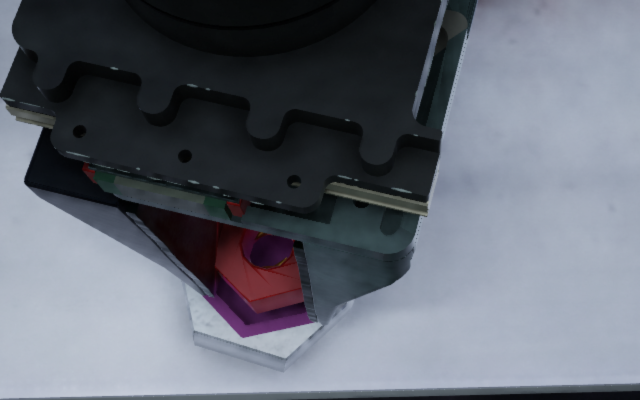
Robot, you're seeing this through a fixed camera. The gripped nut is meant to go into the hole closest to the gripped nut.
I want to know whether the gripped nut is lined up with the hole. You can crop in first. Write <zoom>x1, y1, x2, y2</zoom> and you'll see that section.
<zoom>160, 150, 390, 380</zoom>
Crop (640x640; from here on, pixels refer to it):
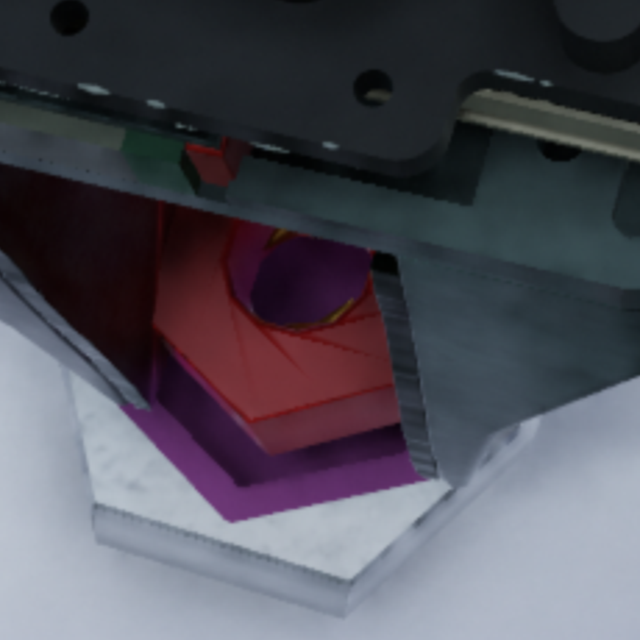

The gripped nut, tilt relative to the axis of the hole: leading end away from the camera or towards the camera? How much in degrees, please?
Away, 4 degrees

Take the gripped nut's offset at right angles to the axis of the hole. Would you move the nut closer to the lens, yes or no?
Yes

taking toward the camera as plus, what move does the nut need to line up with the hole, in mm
+1.9 mm

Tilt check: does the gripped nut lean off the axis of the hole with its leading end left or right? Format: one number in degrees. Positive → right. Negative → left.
10

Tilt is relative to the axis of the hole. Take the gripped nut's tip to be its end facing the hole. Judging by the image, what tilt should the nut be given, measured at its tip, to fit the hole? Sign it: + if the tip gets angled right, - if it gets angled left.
-10°
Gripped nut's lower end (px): (319, 297)
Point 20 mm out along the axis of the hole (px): (298, 263)
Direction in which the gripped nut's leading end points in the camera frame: [0.09, 0.32, 0.94]
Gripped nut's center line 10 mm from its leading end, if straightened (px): (323, 263)
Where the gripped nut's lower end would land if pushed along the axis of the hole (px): (317, 315)
